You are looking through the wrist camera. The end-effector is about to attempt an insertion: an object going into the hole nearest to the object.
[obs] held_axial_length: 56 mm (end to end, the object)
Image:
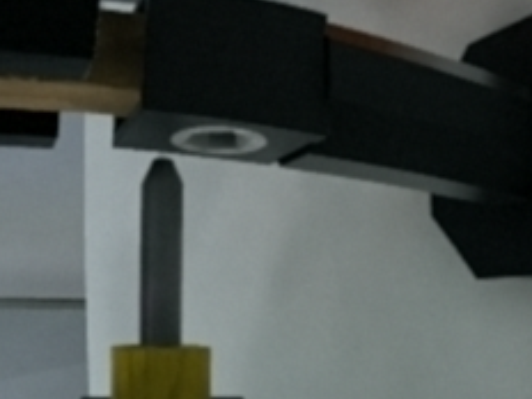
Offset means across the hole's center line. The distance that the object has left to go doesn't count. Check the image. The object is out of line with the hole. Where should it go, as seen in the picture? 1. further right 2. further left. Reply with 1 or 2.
1

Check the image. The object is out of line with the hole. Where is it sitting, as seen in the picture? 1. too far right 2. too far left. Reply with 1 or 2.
2

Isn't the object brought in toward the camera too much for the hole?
No
